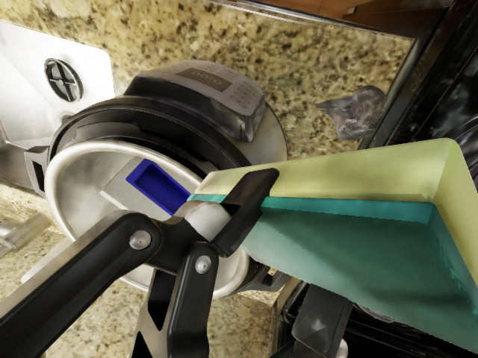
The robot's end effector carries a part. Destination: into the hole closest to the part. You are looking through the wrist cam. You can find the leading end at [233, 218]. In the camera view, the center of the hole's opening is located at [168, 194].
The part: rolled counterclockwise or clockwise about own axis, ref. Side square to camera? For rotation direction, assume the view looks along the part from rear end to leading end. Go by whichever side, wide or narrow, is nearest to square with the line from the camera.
clockwise

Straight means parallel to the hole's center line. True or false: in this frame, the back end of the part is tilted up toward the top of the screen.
False

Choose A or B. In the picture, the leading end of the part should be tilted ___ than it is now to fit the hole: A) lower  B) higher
A

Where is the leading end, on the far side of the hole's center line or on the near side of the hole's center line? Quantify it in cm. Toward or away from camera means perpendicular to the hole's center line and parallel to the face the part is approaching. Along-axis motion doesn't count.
far side, 0.60 cm

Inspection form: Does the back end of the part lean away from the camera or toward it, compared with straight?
The back end leans 2° toward the camera.
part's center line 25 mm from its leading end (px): [254, 222]
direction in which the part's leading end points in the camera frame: [-0.54, 0.02, 0.84]

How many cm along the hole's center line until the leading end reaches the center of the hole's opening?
Can't tell exactly from this far: about 10.20 to 13.10 cm. A closer look would help.
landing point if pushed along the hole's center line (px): [174, 213]
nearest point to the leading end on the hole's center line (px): [225, 186]
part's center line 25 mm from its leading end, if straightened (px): [255, 219]
